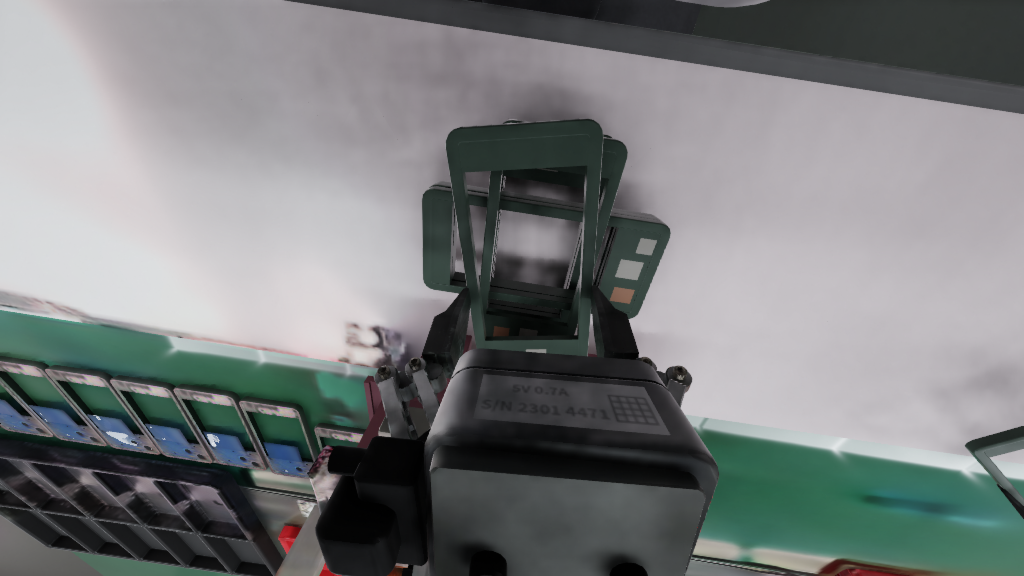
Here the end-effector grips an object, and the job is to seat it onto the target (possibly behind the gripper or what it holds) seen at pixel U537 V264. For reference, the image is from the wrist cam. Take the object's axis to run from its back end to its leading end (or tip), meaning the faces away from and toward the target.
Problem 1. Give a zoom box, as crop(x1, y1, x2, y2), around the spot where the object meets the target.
crop(300, 20, 710, 430)
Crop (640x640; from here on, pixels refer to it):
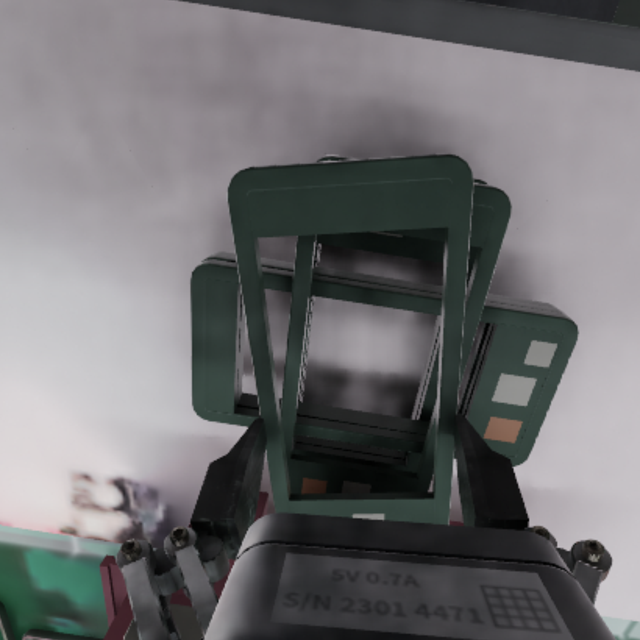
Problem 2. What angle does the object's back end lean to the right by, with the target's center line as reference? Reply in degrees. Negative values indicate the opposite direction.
1
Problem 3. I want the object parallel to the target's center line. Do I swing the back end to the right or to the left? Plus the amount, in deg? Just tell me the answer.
1° left
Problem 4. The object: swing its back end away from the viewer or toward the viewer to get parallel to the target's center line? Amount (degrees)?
0°
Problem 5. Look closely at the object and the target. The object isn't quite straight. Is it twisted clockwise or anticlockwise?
anticlockwise
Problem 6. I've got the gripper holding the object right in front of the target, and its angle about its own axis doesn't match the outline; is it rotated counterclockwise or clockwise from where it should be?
It's rotated 11° counterclockwise from where it should be.
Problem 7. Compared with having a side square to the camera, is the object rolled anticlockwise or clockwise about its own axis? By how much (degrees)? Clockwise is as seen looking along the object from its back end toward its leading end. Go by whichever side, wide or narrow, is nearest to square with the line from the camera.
3° anticlockwise
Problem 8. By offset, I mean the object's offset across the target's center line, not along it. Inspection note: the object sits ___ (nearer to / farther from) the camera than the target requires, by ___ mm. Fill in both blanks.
Nearer to, 5 mm
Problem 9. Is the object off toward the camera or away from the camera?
toward the camera
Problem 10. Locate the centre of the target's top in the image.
(371, 382)
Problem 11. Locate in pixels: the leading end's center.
(356, 394)
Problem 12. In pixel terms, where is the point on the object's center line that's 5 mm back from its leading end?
(356, 400)
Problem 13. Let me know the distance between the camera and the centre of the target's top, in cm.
21.8 cm
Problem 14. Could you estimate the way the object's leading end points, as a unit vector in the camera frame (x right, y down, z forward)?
[0.06, -0.50, 0.86]
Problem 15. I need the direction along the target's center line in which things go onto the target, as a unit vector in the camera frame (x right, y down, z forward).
[0.08, -0.50, 0.86]
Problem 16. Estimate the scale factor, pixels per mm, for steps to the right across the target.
2.3
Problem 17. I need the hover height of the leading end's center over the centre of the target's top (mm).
21
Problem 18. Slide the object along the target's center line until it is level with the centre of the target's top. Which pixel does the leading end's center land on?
(358, 371)
